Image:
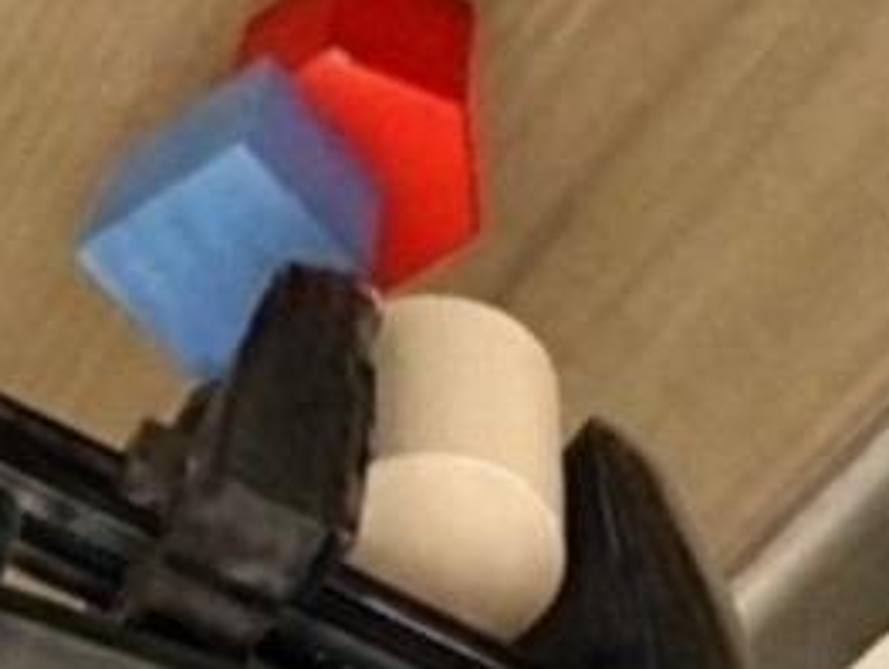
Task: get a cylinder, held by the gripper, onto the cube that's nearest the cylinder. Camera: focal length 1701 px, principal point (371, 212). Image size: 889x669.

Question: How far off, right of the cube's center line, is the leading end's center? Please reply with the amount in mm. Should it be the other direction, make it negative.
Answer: 29.2

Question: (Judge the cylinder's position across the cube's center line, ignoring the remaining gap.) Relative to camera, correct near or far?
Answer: Far

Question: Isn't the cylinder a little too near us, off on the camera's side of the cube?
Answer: Yes
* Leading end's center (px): (433, 396)
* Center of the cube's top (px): (220, 271)
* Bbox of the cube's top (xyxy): [67, 137, 374, 394]
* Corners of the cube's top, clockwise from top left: (67, 254), (241, 137), (374, 289), (201, 394)
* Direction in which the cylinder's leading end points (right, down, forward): [0.07, -0.51, 0.86]
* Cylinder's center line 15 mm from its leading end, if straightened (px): (427, 475)
